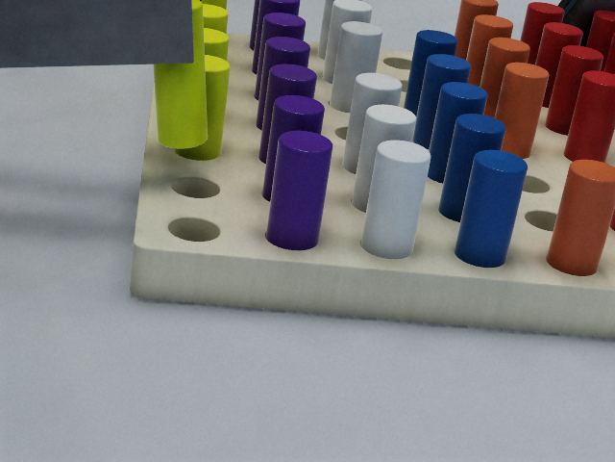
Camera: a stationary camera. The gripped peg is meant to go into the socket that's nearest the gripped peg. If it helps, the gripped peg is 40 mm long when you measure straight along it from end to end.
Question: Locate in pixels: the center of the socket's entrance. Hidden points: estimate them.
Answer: (195, 187)
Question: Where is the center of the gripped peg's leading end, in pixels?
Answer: (182, 139)
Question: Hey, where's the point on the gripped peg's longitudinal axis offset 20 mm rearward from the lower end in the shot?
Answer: (179, 73)
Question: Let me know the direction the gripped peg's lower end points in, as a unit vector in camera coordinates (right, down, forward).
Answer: [0.00, 0.89, 0.46]
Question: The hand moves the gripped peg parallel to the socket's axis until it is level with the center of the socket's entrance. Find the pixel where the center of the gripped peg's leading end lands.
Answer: (179, 176)
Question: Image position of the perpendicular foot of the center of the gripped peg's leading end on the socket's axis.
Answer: (199, 149)
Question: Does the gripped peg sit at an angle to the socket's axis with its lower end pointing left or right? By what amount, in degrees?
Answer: Right, 7.4°
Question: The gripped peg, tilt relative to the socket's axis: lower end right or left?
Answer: Right
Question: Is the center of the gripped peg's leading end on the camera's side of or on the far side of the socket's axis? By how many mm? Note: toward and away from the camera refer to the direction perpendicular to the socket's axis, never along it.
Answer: Far side, 5.9 mm
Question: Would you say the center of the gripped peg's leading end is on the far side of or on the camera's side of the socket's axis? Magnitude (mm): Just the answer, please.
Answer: Far side, 5.9 mm
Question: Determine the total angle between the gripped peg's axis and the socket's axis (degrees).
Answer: 7.4°
